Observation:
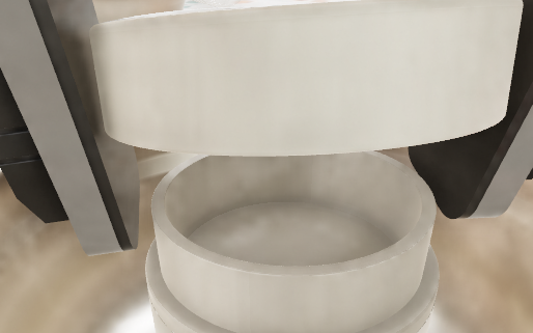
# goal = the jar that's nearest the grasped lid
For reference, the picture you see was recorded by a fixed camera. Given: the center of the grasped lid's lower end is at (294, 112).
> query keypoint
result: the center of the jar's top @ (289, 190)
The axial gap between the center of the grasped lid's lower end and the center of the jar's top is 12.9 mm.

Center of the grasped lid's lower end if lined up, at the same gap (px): (291, 108)
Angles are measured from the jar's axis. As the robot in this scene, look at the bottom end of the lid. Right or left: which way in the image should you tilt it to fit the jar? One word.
left
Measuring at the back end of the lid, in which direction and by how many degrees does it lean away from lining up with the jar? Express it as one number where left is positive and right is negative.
+2°
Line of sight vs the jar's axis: 62 deg
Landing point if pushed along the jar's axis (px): (292, 195)
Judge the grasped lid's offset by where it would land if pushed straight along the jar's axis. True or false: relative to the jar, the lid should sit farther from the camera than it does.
True
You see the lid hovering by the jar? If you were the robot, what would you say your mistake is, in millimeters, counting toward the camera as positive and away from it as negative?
+1.7 mm
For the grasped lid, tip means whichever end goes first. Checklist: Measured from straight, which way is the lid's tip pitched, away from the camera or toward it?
The tip is pitched 11° toward the camera.
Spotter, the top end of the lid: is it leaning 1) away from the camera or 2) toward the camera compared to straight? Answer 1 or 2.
1
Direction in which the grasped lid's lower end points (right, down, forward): [0.06, 0.92, 0.40]
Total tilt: 11 deg
